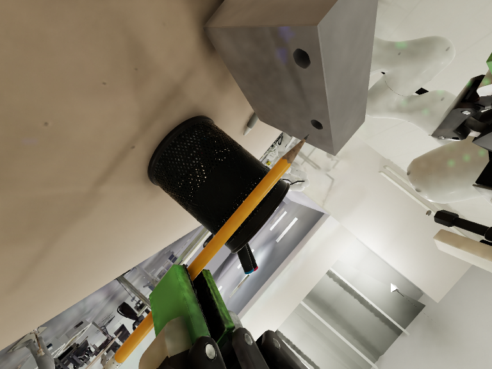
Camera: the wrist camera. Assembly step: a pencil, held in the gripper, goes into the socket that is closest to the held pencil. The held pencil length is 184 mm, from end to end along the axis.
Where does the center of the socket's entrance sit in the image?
[316, 124]
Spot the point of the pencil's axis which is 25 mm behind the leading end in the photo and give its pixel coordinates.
[279, 168]
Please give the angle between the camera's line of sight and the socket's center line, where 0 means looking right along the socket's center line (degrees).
64°
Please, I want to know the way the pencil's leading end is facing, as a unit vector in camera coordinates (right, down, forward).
[0.65, -0.76, -0.02]
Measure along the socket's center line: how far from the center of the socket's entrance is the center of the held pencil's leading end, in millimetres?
6 mm
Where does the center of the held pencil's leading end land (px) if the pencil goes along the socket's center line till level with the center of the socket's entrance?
[315, 126]
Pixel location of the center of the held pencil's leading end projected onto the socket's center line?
[309, 132]
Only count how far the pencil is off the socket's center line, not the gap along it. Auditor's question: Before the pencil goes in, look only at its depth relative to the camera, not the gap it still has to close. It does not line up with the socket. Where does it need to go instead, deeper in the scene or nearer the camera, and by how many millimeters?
Nearer the camera, 3 mm
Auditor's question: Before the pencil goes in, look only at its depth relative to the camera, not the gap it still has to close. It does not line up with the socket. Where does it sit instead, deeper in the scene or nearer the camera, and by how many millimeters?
Deeper in the scene, 3 mm
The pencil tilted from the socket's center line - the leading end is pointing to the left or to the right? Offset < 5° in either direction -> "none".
none
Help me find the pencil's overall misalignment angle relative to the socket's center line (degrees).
0°
